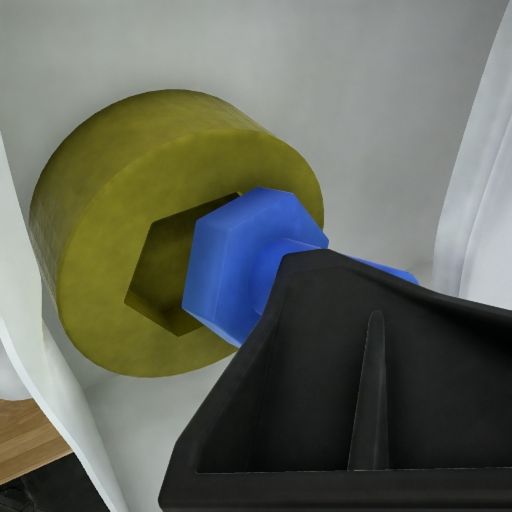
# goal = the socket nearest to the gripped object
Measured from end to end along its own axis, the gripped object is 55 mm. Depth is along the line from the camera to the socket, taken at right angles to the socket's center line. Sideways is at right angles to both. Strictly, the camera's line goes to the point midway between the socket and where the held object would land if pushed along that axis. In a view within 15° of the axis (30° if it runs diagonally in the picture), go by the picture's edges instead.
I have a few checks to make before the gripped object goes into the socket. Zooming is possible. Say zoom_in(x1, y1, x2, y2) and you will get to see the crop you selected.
zoom_in(80, 90, 390, 400)
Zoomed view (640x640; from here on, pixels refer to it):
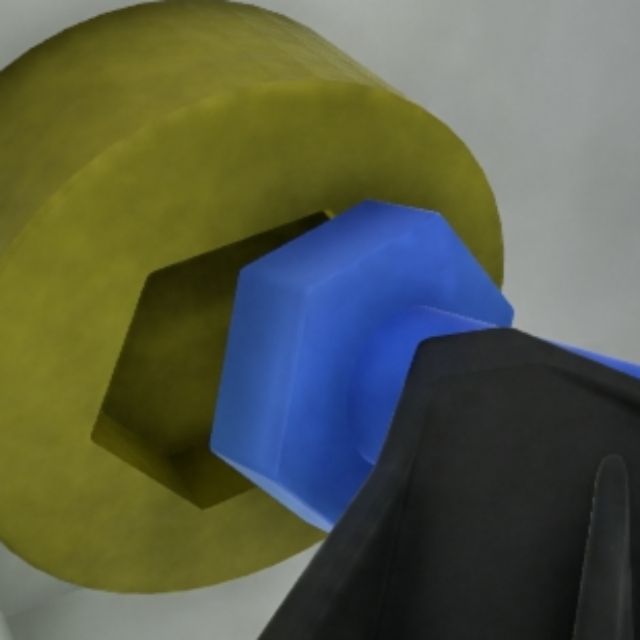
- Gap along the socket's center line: 8 mm
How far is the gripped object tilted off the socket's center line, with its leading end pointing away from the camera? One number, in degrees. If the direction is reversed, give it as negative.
6
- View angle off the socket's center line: 45°
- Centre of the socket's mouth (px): [262, 368]
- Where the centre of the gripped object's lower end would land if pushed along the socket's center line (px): [309, 334]
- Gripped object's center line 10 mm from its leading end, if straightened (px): [370, 401]
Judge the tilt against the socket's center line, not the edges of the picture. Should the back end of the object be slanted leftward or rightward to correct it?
It should be slanted leftward.
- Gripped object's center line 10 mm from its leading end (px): [384, 379]
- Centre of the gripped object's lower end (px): [336, 363]
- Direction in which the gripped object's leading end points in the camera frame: [-0.69, -0.22, 0.69]
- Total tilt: 21°
